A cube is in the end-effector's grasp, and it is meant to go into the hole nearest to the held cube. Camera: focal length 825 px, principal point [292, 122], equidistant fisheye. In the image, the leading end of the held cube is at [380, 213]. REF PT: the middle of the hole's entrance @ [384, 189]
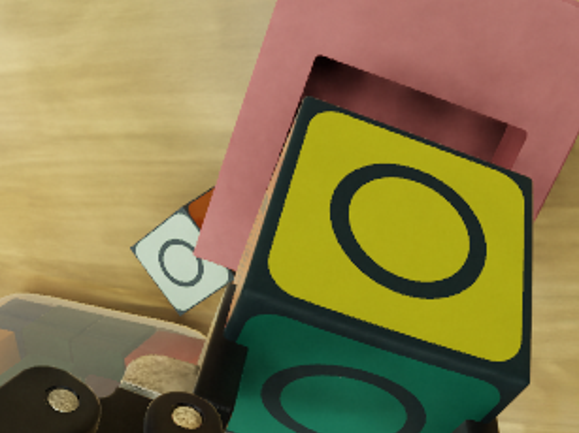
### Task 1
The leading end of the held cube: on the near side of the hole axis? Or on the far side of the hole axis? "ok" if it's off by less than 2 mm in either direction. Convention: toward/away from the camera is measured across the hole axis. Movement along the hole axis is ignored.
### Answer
ok
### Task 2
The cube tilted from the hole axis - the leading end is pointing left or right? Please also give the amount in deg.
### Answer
right, 5°
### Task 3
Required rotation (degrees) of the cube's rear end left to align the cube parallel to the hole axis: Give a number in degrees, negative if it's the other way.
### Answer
-5
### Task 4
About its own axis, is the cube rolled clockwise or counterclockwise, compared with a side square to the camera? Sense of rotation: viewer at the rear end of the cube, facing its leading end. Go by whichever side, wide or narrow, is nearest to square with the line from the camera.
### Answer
clockwise
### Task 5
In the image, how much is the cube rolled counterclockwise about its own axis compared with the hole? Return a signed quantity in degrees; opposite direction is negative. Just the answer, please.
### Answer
-1
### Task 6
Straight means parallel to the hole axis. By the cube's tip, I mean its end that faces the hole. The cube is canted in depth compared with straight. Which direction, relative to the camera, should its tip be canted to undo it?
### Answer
Away from the camera
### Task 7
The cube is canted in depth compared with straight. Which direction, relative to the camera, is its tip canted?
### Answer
Toward the camera
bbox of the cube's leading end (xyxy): [246, 91, 535, 309]
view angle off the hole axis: 27°
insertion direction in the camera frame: [0.12, -0.37, 0.92]
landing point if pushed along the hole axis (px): [382, 188]
